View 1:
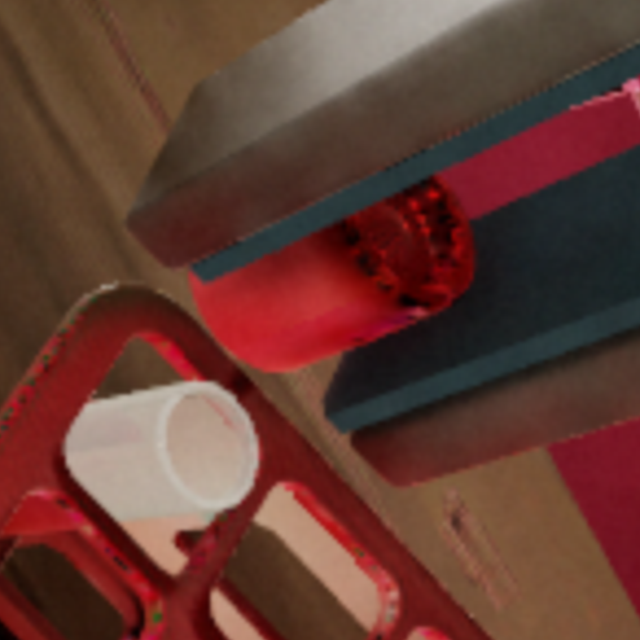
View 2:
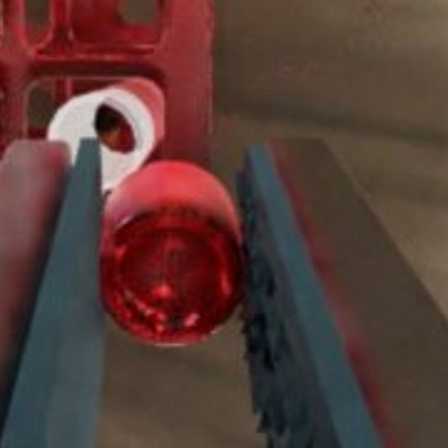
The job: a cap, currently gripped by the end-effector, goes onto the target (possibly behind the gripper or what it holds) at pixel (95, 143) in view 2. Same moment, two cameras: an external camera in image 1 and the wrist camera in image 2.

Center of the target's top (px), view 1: x=209, y=445
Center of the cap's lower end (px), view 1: x=252, y=291
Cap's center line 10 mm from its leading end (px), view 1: x=347, y=251
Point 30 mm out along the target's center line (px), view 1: x=509, y=398
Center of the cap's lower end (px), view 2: x=168, y=225
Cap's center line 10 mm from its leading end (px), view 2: x=170, y=257
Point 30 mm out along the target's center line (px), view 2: x=49, y=176
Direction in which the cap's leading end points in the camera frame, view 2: [0.00, -0.34, 0.94]
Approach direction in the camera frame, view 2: [0.07, -0.21, 0.98]
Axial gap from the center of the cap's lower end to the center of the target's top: 8 mm
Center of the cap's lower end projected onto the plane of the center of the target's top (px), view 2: x=172, y=213
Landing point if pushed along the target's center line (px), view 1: x=184, y=308
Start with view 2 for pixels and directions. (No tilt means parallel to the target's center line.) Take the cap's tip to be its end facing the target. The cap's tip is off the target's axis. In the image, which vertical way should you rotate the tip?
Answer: Down
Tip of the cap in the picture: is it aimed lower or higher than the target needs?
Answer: higher
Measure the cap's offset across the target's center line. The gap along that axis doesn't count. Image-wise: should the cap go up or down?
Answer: Up
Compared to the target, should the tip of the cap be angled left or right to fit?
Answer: Right.
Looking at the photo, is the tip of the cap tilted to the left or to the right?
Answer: To the left.
